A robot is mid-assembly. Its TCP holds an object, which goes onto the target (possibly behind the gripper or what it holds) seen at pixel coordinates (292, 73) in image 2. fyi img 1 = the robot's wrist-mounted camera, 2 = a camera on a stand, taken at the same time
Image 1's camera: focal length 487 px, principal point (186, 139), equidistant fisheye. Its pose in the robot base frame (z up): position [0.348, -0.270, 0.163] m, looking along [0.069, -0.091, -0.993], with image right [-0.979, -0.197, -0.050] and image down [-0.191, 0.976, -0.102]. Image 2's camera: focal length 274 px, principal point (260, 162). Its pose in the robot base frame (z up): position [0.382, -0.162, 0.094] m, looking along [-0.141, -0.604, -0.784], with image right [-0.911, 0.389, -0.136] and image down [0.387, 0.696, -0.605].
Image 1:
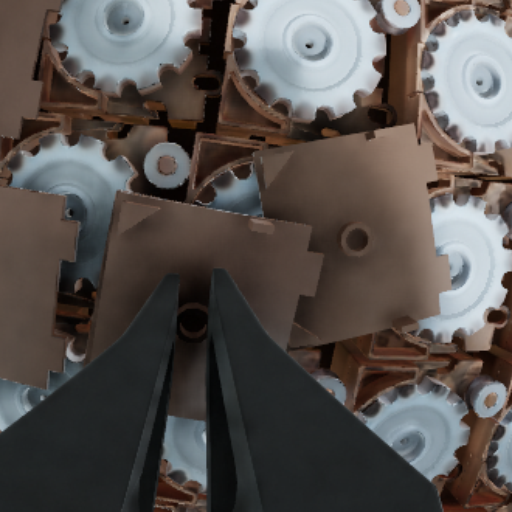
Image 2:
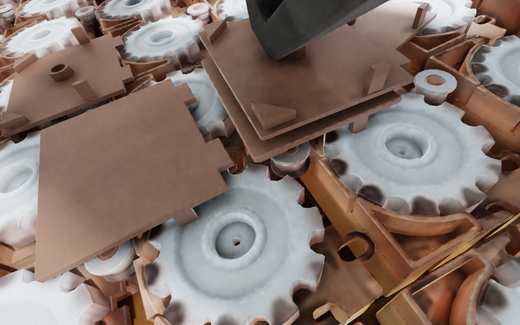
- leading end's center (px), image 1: (203, 319)
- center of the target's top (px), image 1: (192, 314)
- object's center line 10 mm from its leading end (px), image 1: (203, 333)
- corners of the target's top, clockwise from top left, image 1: (115, 187), (313, 226), (265, 424), (78, 386)
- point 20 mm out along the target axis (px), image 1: (189, 336)
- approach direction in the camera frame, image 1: [0.05, 0.10, 0.99]
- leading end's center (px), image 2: (298, 55)
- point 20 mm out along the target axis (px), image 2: (289, 14)
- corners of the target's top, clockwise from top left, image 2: (198, 60), (317, 18), (416, 91), (253, 160)
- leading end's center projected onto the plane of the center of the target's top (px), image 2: (298, 70)
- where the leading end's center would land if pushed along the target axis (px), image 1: (203, 314)
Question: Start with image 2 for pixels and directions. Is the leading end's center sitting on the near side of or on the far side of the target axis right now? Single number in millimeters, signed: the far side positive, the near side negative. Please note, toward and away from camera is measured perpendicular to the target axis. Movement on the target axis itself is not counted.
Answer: 1.7
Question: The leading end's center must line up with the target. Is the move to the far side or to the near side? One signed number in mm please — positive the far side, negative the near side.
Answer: -1.7
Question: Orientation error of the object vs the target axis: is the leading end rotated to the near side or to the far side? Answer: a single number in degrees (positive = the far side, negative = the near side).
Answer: 2
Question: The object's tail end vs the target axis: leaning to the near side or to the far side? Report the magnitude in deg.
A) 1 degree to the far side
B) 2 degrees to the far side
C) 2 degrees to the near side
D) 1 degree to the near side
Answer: C
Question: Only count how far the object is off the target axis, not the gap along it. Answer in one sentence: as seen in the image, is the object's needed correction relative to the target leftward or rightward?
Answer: Its needed correction is leftward.
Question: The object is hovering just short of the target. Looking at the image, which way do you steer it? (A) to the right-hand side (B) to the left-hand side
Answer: B
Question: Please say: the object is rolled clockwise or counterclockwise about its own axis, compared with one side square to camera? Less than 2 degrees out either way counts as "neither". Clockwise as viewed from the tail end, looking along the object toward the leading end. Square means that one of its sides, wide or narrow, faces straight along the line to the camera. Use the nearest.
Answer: counterclockwise
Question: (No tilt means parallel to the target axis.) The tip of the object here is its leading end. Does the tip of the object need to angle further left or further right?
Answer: Further right
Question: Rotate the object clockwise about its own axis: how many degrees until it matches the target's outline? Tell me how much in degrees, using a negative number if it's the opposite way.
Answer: 1
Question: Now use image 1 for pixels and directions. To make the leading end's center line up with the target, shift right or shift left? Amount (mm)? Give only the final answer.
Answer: left, 2.9 mm
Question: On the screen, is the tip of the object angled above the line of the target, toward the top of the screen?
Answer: Yes
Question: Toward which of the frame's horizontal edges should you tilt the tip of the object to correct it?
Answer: Toward the bottom edge
